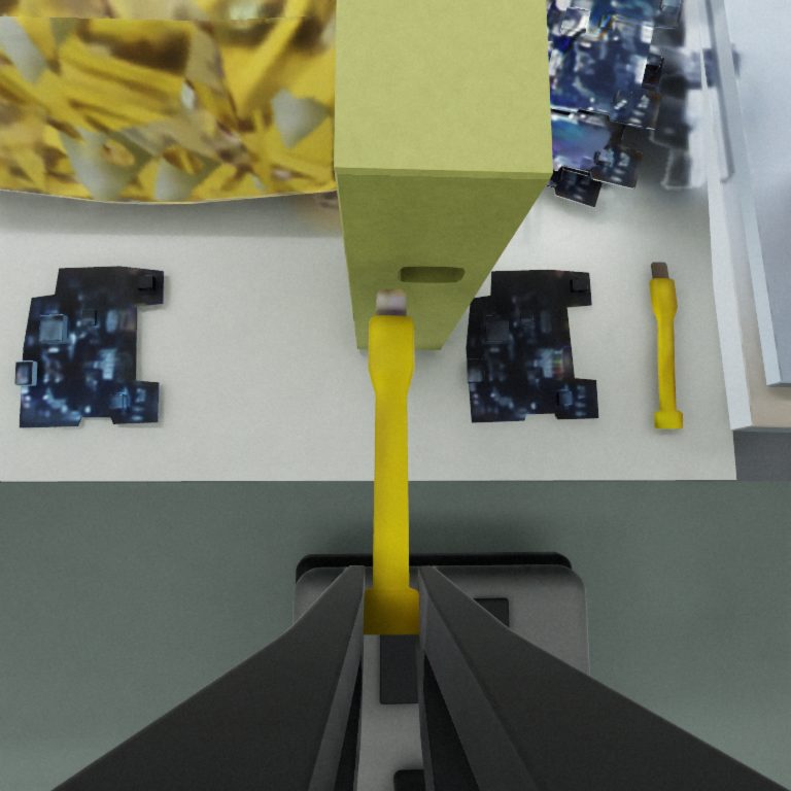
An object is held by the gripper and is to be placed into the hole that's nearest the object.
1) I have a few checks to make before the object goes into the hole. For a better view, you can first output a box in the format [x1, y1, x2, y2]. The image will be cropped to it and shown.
[240, 210, 490, 460]
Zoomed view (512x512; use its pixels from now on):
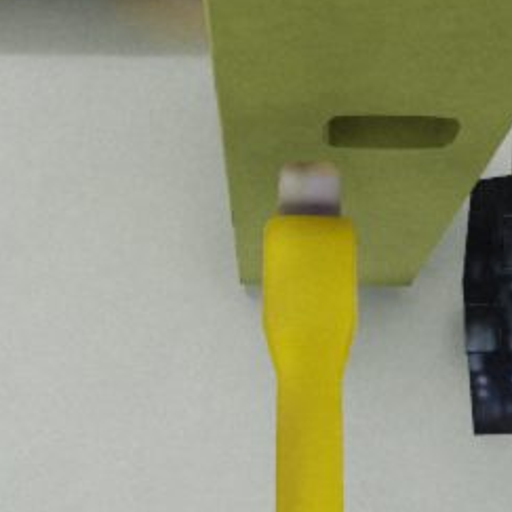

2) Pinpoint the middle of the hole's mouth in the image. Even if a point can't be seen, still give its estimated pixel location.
(390, 132)

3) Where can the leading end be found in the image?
(309, 165)

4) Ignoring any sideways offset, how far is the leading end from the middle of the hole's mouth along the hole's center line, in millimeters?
6.2 mm

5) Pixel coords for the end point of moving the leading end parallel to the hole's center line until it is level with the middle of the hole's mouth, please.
(309, 109)

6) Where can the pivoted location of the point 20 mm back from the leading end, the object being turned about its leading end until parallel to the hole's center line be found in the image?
(309, 353)

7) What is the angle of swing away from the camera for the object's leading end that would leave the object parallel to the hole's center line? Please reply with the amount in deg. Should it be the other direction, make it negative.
-14

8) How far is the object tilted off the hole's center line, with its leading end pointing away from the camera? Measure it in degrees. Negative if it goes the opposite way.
+14

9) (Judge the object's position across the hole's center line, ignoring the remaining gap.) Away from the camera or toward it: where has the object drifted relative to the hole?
Toward it

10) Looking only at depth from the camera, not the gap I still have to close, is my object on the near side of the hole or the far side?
It's on the near side.

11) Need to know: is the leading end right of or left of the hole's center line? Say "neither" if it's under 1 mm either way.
Left

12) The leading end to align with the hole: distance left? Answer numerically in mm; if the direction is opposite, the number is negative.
-8.8
